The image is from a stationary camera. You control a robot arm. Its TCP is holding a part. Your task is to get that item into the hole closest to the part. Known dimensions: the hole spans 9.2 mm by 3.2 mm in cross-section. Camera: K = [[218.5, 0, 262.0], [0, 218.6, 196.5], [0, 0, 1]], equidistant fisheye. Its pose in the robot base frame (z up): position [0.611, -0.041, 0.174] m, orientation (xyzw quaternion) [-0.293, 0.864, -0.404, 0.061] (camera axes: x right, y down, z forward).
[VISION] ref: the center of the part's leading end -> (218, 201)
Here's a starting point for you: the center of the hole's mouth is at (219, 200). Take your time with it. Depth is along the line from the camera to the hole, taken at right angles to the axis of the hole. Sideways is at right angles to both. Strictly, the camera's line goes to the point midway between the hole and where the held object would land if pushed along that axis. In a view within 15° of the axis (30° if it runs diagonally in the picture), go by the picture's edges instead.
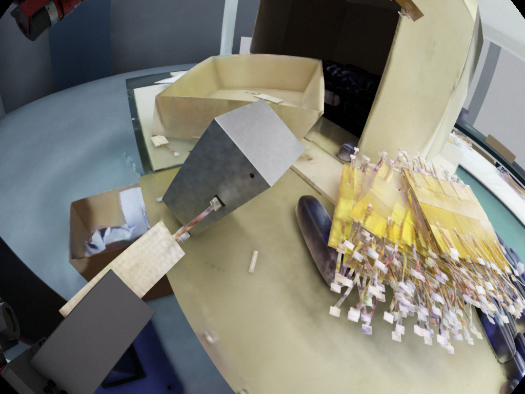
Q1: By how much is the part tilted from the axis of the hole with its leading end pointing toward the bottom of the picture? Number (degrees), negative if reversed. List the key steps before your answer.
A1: Leading end at (218, 201)
50 mm back along its center line: (164, 248)
If it were straight, that would be at (164, 251)
The difference has a component of 1.9 px toward the top of the picture
At about 1.85 px/mm, that's 1.9 / 1.85 = 1.0 mm
Its back end leans asin(1.0 / 50) = 1° that way, so its leading end points toward the bottom of the picture
Answer: 1
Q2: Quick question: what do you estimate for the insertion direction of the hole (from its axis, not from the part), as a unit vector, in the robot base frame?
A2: [0.07, -1.00, 0.00]
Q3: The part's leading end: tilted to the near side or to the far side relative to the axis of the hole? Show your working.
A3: If it were straight, the part would be seen about 56° from end-on
It's seen about 51° from end-on
Its back end leans 56 - 51 = 5° to the near side, so its leading end points to the far side
Answer: far side
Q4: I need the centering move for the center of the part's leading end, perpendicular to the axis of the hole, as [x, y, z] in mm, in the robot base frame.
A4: [-0.3, 0.0, 0.0]
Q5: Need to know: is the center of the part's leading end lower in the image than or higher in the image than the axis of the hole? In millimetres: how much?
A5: higher, 0.3 mm
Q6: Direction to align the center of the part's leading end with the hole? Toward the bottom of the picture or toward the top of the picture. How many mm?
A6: down, 0.3 mm
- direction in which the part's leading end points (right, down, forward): [0.46, -0.48, 0.75]
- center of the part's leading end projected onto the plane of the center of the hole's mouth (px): (219, 200)
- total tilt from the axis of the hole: 5°
